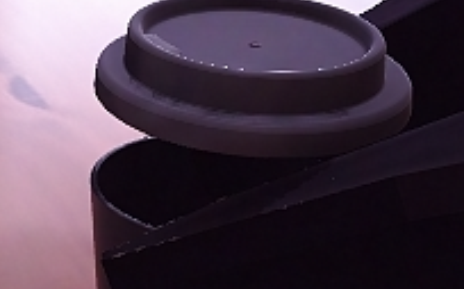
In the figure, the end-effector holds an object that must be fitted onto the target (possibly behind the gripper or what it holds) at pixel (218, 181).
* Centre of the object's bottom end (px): (250, 94)
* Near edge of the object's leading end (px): (248, 157)
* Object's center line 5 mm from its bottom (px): (253, 54)
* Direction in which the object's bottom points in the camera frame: [-0.03, 0.95, 0.32]
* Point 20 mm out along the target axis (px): (228, 23)
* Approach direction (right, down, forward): [-0.01, 0.95, 0.32]
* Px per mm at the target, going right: 8.4
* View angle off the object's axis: 69 degrees
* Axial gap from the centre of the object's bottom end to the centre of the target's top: 12 mm
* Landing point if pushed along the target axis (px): (244, 184)
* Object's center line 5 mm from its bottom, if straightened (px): (253, 54)
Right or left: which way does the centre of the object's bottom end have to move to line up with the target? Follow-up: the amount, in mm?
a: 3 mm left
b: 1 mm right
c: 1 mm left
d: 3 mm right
a
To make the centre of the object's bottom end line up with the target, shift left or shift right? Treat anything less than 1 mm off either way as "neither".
Left
